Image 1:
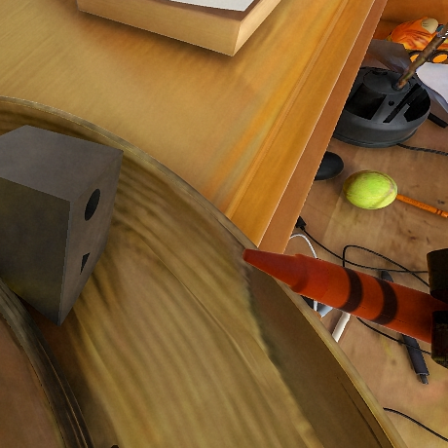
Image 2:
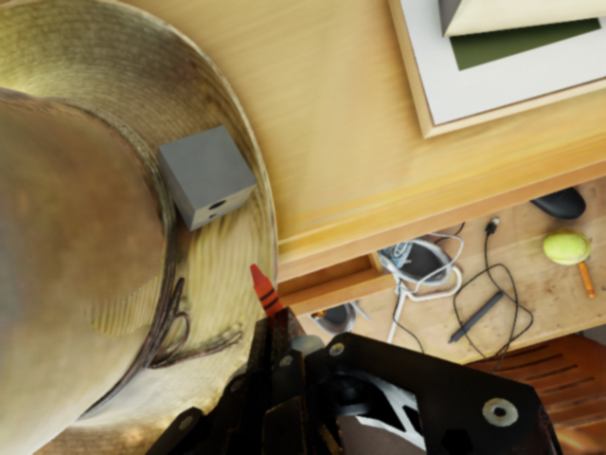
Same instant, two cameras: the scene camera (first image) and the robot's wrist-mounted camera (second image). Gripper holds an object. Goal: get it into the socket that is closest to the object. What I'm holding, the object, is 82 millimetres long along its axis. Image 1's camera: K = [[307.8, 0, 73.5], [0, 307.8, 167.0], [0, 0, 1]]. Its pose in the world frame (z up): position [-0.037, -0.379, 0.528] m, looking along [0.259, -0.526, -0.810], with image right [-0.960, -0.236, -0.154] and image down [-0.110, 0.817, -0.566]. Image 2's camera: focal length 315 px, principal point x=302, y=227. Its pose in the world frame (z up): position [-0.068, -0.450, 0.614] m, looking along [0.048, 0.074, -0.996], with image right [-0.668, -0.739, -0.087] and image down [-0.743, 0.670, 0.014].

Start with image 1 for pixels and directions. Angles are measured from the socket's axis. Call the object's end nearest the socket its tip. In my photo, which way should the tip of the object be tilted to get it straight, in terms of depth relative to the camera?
Toward the camera
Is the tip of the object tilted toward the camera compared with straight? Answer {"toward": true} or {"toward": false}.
{"toward": false}
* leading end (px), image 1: x=243, y=253
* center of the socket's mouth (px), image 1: x=92, y=204
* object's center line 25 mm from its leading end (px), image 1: x=399, y=308
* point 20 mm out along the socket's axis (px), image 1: x=172, y=231
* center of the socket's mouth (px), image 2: x=217, y=204
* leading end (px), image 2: x=251, y=264
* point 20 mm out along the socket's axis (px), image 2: x=237, y=238
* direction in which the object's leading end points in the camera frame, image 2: [-0.46, -0.88, 0.11]
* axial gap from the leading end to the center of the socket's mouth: 34.8 mm
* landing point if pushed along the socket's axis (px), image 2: x=217, y=204
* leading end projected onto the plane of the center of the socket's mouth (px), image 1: x=92, y=202
